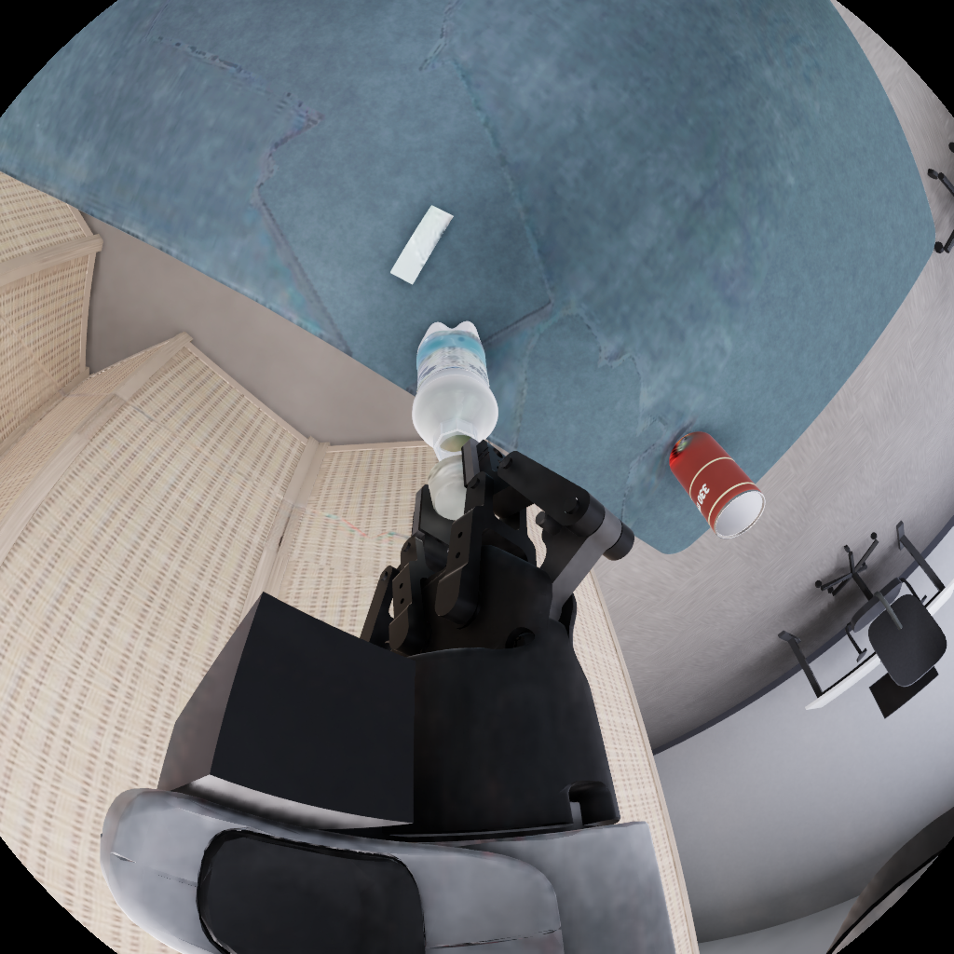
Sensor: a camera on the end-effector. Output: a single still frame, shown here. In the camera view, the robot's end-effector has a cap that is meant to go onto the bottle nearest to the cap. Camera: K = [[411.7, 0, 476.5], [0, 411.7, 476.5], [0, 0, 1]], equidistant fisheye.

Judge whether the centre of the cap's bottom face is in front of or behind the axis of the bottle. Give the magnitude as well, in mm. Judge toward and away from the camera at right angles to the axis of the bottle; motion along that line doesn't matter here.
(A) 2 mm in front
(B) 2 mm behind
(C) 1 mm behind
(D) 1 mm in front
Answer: B
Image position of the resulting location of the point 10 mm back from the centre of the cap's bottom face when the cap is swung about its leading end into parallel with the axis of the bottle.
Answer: (458, 489)
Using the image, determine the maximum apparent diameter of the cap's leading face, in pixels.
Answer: 60 px
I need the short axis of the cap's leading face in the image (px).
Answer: 43 px
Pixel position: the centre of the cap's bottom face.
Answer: (457, 478)
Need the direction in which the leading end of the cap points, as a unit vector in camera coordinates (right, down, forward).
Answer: [-0.20, -0.67, 0.71]
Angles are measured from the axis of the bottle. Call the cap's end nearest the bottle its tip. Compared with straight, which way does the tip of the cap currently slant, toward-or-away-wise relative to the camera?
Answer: Toward the camera
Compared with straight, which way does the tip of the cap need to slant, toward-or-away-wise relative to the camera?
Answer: Away from the camera
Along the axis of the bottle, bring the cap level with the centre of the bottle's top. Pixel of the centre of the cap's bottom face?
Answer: (455, 452)
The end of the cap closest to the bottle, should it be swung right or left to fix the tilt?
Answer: It should be swung right.
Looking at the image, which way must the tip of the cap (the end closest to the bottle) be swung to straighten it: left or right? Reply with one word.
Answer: right
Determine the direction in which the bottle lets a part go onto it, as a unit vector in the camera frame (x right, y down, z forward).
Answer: [-0.09, -0.60, 0.80]
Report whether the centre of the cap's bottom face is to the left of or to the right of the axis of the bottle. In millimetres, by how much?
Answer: left, 1 mm
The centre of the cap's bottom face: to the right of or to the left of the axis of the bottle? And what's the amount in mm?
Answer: left, 1 mm
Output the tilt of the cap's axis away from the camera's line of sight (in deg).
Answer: 44°
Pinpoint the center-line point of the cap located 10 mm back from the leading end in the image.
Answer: (460, 491)
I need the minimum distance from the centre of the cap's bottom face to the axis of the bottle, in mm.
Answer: 2 mm
